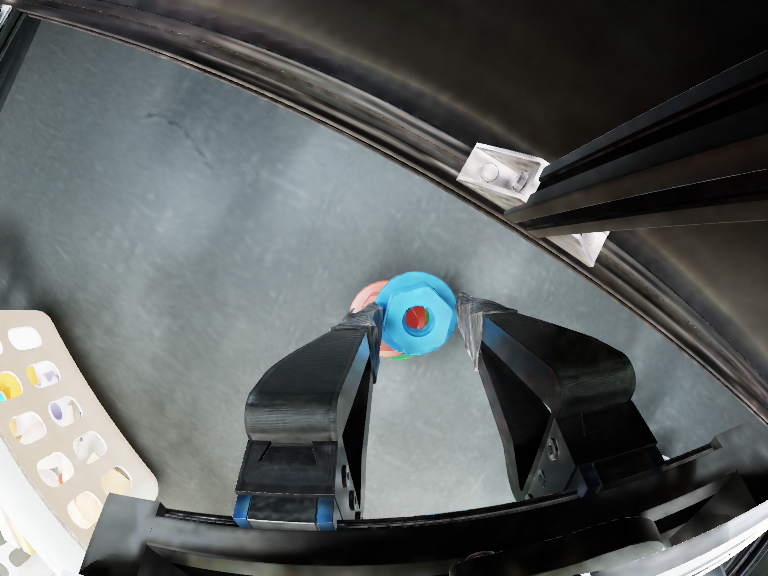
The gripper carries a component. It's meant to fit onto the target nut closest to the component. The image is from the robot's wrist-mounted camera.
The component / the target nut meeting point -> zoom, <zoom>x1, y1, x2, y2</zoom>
<zoom>320, 210, 510, 400</zoom>
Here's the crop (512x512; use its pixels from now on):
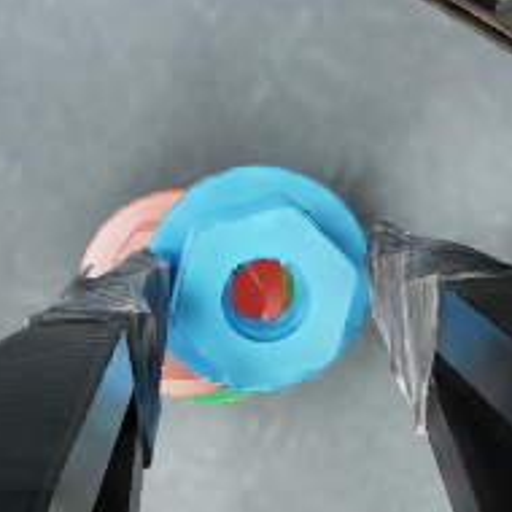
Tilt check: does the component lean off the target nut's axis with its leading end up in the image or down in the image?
up
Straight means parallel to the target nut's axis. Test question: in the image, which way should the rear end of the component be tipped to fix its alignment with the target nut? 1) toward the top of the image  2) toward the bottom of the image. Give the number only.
1
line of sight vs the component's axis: 14 deg
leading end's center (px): [257, 278]
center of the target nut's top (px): [180, 305]
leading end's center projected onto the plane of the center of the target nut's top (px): [255, 274]
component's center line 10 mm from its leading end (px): [264, 294]
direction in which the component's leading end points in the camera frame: [-0.01, -0.16, 0.99]
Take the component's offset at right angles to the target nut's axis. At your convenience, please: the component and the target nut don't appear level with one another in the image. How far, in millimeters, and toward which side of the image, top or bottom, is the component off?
Toward the top, 4.9 mm
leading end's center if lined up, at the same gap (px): [180, 310]
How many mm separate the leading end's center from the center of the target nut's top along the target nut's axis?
Can't tell exactly from nearly end-on: roughly 0 to 10 mm. A look from the side would help.
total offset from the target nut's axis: 12.6 mm
